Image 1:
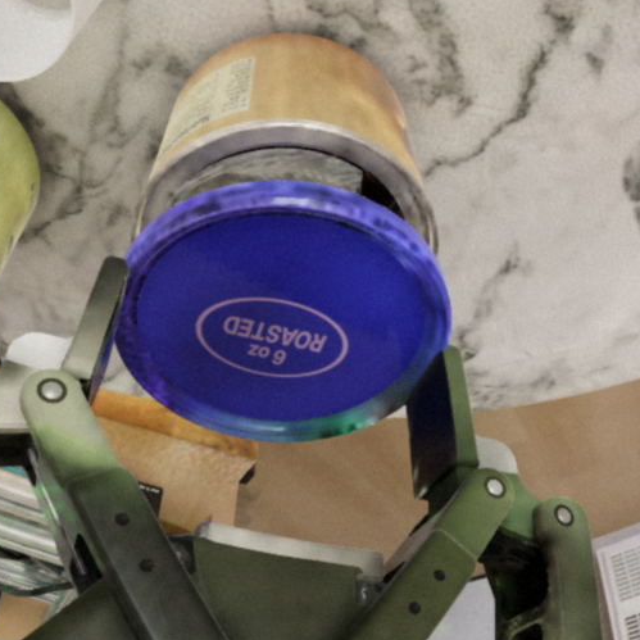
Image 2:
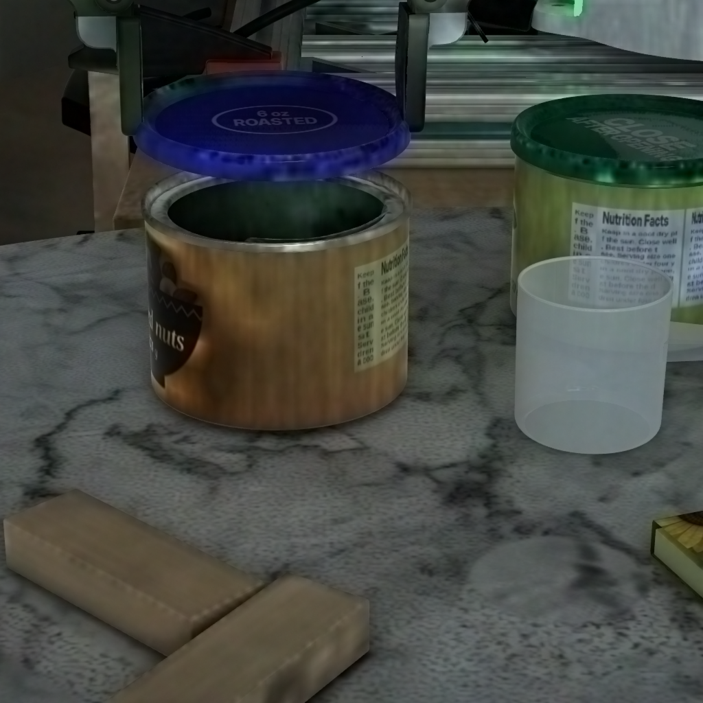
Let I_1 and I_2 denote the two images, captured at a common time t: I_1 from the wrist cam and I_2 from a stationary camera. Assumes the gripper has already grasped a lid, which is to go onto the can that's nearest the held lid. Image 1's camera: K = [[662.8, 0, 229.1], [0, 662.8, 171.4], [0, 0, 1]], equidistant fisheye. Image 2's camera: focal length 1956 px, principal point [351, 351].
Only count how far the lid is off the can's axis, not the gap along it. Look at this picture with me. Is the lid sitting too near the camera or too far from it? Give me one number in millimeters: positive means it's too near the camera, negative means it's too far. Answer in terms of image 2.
-4.2 mm
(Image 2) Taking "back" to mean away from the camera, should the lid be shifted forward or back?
forward
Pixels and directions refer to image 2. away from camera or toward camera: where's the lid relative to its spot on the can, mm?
away from camera, 4.2 mm
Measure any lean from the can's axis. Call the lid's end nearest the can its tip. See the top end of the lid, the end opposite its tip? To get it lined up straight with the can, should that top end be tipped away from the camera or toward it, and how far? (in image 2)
Away from the camera, 2 degrees.
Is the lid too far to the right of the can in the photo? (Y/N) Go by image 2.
N
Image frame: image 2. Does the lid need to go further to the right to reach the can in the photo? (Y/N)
Y
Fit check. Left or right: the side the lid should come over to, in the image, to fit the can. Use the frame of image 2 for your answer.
Right
